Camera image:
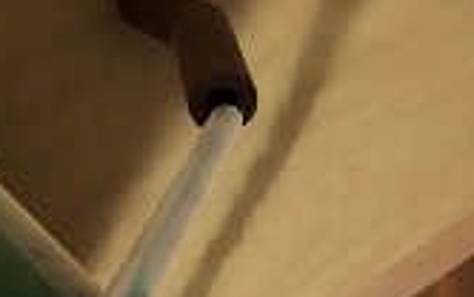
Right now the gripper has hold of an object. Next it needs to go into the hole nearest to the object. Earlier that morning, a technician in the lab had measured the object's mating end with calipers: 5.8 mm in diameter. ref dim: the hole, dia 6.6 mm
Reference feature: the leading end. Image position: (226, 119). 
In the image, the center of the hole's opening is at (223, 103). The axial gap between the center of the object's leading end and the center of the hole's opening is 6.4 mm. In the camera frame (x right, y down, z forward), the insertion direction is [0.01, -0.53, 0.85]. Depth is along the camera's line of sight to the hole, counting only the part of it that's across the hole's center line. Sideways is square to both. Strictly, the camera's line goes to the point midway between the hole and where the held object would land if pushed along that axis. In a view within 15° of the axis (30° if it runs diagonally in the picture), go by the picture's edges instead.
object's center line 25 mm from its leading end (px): (198, 170)
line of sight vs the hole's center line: 27°
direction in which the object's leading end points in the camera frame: [0.34, -0.41, 0.85]
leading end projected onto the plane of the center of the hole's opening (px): (222, 104)
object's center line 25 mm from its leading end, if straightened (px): (248, 188)

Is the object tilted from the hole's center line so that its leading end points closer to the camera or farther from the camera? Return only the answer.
farther

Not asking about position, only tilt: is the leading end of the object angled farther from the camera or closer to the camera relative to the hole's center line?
farther

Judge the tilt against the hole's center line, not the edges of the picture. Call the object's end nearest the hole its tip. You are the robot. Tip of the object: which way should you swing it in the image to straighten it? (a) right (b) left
b

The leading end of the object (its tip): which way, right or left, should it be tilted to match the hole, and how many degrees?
Left, 16°
